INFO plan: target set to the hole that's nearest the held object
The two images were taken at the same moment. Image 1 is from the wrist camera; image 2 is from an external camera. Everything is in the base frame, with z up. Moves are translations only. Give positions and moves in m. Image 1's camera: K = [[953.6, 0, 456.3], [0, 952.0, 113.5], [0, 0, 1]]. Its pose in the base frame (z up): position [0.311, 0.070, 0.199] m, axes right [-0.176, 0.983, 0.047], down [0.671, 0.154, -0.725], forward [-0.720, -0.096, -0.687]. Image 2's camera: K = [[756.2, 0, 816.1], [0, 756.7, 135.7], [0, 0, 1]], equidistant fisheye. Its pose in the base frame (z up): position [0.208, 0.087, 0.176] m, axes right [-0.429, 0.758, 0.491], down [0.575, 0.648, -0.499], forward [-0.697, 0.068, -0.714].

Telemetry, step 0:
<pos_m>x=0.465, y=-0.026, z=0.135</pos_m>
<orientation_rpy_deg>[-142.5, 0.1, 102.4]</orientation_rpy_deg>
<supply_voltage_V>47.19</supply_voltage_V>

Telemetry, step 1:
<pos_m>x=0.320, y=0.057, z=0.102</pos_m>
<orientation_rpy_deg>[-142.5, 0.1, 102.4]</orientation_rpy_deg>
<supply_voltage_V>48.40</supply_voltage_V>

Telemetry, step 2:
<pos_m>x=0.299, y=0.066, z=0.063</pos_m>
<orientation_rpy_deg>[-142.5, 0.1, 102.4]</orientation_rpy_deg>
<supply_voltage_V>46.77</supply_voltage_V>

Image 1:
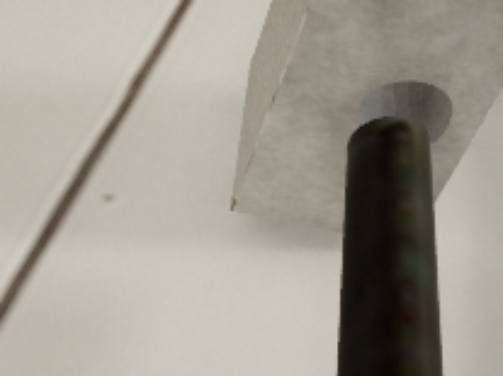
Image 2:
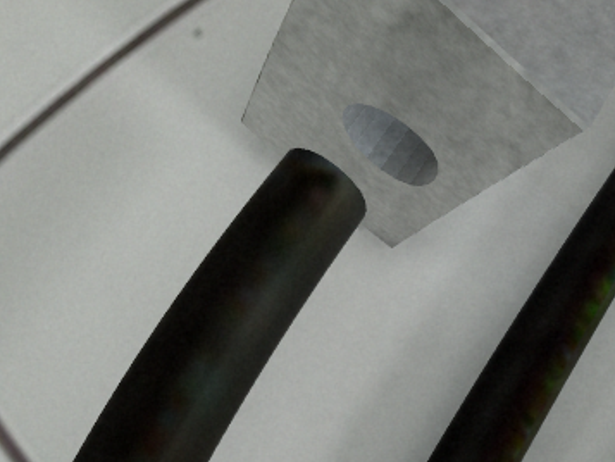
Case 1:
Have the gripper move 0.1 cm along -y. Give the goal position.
x=0.299, y=0.065, z=0.063
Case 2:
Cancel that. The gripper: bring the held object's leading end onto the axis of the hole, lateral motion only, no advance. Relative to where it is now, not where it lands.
x=-0.001, y=0.004, z=-0.005
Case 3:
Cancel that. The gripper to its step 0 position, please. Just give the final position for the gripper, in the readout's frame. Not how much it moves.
x=0.465, y=-0.026, z=0.135
